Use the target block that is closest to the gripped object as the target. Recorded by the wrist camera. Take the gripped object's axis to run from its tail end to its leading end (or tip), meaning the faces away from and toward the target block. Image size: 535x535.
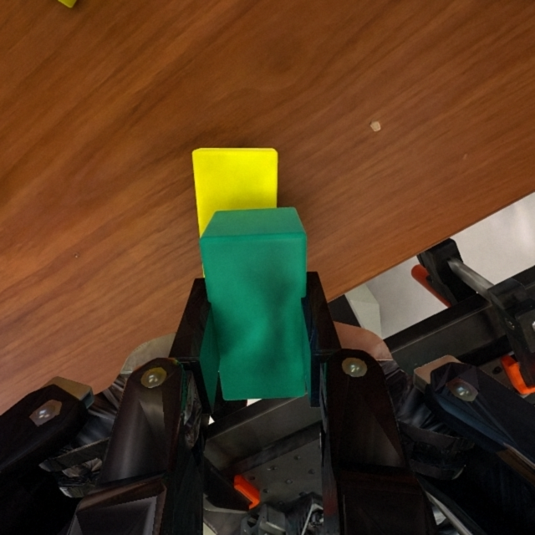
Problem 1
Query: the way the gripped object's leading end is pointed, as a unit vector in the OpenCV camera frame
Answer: [-0.02, -0.42, 0.91]

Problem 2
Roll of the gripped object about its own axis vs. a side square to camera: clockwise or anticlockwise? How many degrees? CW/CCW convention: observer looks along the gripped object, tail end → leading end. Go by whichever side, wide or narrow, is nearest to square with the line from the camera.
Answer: anticlockwise, 4°

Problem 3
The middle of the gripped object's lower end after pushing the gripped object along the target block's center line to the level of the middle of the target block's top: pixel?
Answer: [259, 278]

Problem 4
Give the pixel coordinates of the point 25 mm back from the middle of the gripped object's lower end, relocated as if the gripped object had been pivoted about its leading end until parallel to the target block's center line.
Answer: [259, 320]

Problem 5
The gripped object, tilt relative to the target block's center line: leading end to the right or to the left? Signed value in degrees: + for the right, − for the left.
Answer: 0

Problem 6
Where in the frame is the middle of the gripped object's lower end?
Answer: [259, 283]

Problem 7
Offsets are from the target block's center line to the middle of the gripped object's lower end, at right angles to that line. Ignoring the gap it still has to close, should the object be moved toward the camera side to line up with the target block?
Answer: Yes

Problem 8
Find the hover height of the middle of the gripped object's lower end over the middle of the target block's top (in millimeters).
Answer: 4.0 mm

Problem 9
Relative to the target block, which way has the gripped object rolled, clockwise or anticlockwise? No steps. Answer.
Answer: anticlockwise

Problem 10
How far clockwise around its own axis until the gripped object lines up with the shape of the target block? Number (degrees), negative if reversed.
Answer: +3

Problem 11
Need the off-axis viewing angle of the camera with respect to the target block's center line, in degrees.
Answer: 26°

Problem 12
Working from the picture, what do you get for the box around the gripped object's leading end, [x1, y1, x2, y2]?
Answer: [214, 206, 296, 345]

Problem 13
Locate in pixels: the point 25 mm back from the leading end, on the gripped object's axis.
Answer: [259, 320]

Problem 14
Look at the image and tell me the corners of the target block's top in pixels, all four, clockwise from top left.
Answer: [190, 149], [278, 150], [274, 357], [210, 357]
